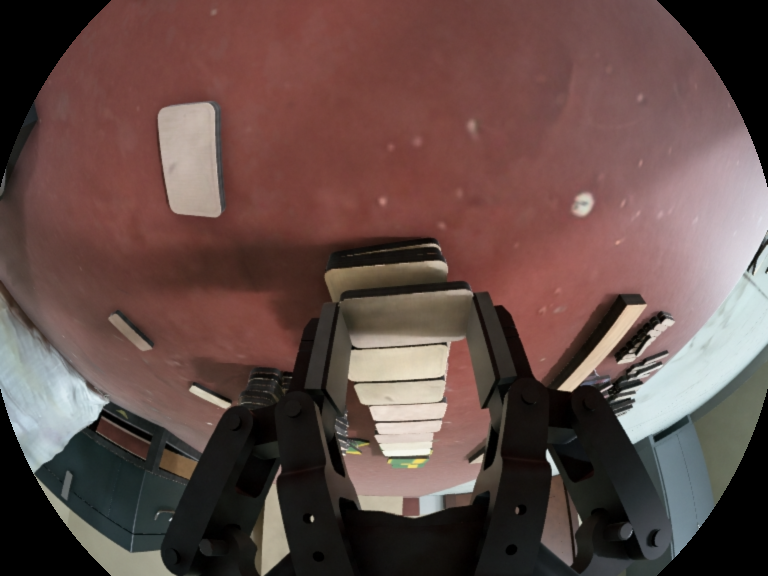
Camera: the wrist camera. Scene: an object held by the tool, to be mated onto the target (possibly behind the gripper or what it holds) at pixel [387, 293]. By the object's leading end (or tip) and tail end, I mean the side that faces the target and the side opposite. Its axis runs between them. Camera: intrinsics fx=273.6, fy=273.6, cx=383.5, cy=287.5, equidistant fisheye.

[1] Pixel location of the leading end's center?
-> (406, 313)
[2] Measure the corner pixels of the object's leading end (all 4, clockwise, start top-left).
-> (337, 290), (471, 279), (464, 331), (353, 339)
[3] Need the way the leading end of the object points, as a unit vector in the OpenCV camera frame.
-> [0.02, -0.66, 0.75]
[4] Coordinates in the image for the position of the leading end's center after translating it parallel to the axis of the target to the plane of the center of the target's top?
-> (405, 296)
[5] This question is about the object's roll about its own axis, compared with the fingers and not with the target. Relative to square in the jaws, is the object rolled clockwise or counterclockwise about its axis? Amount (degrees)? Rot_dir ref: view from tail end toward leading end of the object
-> Counterclockwise, 1 deg
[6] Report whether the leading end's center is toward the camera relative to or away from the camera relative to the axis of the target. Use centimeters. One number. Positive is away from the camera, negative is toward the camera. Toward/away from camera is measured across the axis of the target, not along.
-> 0.20
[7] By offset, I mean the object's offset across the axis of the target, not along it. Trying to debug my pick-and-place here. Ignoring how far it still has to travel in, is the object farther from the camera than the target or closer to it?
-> Farther
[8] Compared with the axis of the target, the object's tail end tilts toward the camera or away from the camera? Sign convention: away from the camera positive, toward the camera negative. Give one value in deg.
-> -1
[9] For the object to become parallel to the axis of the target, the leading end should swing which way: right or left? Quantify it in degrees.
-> 0 deg
